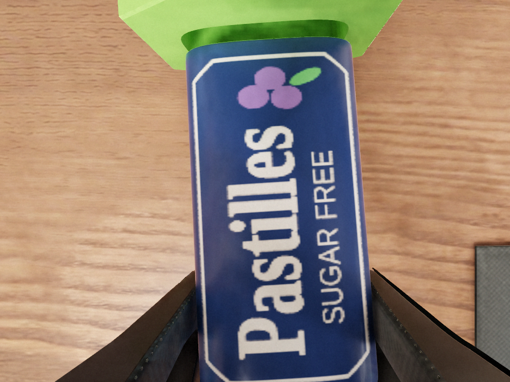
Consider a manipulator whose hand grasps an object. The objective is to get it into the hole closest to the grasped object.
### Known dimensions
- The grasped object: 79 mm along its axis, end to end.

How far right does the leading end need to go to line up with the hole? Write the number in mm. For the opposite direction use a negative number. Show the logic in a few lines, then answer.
Leading end at (268, 56), hole at (265, 41)
Gap along the axis ≈ 4.6 mm
Pushed straight in, it lands at (267, 38)
Its miss has a component of 2.3 px right
Scale that way ≈ 3.87 px/mm
Offset = 2.3 / 3.87 = 0.6 mm
Answer: -0.6
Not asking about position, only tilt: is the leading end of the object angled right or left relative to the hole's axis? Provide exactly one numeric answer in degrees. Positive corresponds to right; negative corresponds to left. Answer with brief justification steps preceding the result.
Leading end at (268, 56)
50 mm back along its center line: (281, 253)
If it were straight, that would be at (282, 250)
The difference has a component of 1.3 px left
At about 3.97 px/mm, that's 1.3 / 3.97 = 0.3 mm
Its tail end leans asin(0.3 / 50) = 0° that way
Answer: 0
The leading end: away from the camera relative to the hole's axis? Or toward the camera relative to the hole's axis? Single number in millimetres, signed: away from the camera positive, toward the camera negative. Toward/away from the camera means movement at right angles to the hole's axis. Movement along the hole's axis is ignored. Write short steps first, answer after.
Leading end at (268, 56), hole at (265, 41)
Gap along the axis ≈ 4.6 mm
Pushed straight in, it lands at (267, 38)
Its miss has a component of 2.4 px toward the camera
Scale that way ≈ 1.53 px/mm
Offset = 2.4 / 1.53 = 1.6 mm
Answer: -1.6
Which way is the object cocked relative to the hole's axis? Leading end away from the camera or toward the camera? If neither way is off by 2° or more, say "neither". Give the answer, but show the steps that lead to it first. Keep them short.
If it were straight, the object would be seen about 71° from end-on
It's seen about 67° from end-on
Its tail end leans 71 - 67 = 4° toward the camera, so its leading end points away from the camera
Answer: away
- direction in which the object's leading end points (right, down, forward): [-0.06, -1.00, 0.07]
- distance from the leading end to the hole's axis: 1.7 mm
